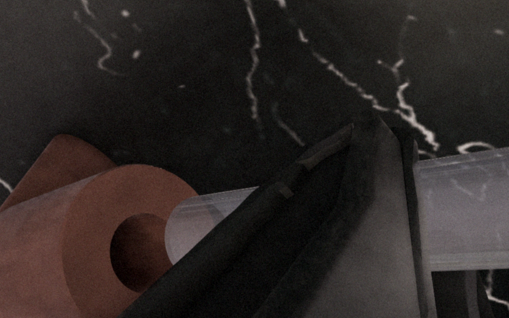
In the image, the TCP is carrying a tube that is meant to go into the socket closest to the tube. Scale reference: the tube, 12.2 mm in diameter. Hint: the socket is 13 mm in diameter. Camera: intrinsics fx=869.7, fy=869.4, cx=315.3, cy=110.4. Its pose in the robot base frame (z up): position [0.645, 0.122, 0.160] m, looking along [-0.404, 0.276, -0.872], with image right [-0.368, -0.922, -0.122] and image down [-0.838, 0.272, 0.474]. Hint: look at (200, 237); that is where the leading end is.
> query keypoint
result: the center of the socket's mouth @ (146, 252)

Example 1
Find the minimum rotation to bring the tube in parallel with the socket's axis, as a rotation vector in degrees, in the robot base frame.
[2, 2, 2]
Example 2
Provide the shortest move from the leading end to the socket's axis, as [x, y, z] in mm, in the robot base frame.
[-1.3, -0.9, -1.1]
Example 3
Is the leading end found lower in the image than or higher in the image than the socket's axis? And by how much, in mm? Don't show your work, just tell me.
0.5 mm higher
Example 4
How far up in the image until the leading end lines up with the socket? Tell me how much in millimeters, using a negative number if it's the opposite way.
-0.5
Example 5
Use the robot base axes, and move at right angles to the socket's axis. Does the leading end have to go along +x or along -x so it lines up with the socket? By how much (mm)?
1.3 mm -x
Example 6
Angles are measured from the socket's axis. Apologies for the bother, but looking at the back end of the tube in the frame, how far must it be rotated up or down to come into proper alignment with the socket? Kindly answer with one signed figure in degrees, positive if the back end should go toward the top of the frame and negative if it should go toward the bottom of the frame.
+4°
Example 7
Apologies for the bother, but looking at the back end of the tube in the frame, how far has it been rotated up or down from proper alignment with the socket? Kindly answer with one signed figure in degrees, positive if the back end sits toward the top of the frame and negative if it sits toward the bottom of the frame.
-4°
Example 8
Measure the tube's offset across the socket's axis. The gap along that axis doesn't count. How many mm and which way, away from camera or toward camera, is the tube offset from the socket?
1.9 mm toward the camera.
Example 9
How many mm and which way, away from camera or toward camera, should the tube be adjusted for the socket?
1.9 mm away from the camera.
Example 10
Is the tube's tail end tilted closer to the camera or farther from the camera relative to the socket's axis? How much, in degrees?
1° closer
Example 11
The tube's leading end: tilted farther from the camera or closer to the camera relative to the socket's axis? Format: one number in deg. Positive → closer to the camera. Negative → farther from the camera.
-1
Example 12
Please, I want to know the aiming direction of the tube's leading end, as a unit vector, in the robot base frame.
[-0.19, 0.85, -0.49]
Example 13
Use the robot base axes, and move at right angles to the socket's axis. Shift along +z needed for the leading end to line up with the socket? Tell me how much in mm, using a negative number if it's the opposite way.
-1.1
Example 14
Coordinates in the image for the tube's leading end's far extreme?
(234, 230)
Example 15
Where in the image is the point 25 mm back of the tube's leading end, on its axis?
(312, 226)
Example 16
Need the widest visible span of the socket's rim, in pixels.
80
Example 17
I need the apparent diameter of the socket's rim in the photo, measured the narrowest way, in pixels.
70
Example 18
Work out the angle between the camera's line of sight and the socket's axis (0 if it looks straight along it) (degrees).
31
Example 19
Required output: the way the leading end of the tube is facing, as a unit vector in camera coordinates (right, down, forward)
[-0.66, 0.16, 0.74]
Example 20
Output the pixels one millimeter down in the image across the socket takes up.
6.2
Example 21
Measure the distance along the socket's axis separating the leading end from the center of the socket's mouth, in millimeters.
19.0
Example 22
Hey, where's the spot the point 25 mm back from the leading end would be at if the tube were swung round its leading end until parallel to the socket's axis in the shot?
(311, 213)
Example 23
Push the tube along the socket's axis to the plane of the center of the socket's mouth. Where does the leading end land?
(135, 252)
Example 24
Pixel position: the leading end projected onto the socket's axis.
(211, 238)
